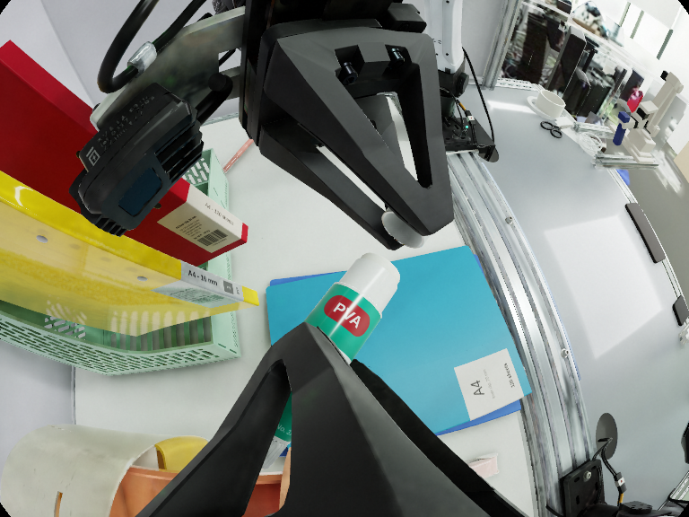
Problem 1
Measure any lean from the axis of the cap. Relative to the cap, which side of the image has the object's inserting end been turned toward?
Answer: Left

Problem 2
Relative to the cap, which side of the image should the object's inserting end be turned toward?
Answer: Right

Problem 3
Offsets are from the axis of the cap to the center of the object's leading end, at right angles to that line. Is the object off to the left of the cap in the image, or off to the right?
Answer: It's off to the right.

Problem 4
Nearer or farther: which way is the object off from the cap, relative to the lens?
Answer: Nearer

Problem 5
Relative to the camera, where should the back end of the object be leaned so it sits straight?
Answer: Away from the camera

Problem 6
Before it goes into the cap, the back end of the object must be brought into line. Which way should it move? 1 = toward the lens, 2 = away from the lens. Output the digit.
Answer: 2

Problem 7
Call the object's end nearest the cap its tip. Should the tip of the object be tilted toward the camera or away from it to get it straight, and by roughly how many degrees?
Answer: Toward the camera, 5°
